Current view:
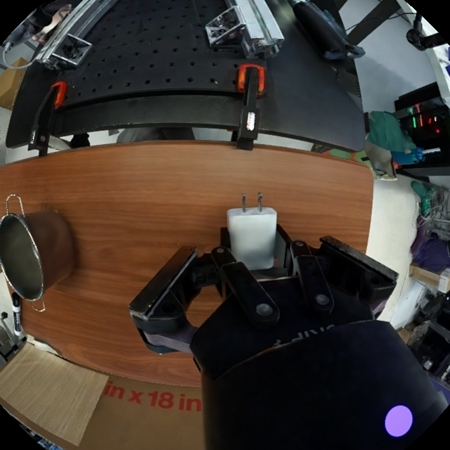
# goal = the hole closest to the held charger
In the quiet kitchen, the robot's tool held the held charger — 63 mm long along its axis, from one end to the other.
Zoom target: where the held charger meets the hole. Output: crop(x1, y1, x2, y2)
crop(180, 150, 330, 300)
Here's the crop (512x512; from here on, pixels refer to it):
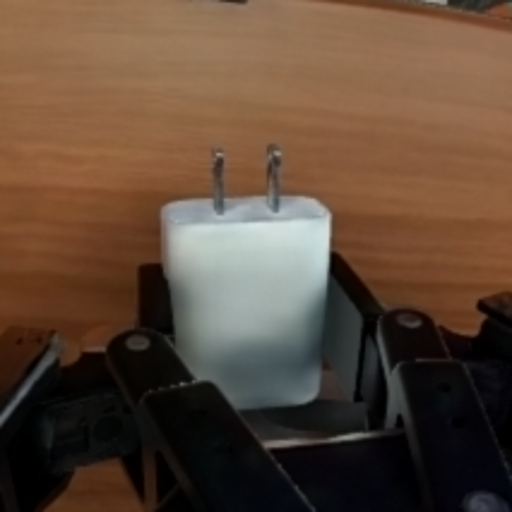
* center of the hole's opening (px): (333, 415)
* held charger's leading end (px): (243, 386)
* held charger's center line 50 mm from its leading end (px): (244, 197)
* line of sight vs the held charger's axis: 60°
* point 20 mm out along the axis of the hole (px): (348, 342)
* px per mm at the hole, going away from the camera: 1.3
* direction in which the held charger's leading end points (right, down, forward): [0.04, 0.94, 0.33]
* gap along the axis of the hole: 4.4 mm
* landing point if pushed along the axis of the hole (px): (240, 402)

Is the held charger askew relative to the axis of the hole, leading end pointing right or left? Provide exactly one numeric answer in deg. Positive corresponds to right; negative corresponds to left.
6

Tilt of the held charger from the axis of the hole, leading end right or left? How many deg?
right, 6°

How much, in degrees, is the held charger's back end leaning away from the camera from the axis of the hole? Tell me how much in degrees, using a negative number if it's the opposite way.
-13

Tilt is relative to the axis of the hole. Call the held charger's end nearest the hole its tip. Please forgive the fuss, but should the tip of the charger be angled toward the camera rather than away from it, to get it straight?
Yes
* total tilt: 14°
